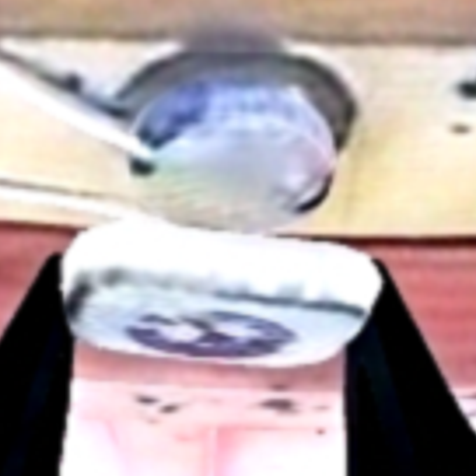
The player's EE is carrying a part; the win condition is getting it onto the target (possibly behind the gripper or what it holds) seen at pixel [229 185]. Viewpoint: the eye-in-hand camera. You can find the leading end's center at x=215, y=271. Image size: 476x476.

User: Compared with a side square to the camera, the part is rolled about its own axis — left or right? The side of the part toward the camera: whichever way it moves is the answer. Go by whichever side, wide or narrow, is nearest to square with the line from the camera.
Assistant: Right
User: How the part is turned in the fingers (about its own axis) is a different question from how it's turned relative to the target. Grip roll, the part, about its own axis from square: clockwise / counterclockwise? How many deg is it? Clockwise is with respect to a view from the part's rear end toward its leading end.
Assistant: 8° clockwise
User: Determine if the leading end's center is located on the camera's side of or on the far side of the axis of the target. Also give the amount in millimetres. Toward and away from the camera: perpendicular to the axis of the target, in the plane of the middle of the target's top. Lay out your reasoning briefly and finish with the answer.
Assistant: Leading end at x=215, y=271, target at x=229, y=185
Gap along the axis ≈ 16.8 mm
Pushed straight on, it lands at x=218, y=183
Its miss has a component of 1.1 px towards the camera
Scale that way ≈ 3.42 px/mm
Offset = 1.1 / 3.42 = 0.3 mm
Answer: 0.3 mm to the camera's side
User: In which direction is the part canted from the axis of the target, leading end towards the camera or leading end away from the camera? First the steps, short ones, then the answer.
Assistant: If it were straight, the part would be seen about 61° from end-on
It's seen about 69° from end-on
Its rear end leans 69 - 61 = 8° away from the camera, so its leading end points towards the camera
Answer: Towards
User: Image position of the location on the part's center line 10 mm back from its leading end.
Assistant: x=212, y=332
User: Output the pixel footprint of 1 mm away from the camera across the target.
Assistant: 3.4
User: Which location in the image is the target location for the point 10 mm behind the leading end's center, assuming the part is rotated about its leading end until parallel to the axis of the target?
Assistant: x=212, y=329
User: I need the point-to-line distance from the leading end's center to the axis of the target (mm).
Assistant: 1.8
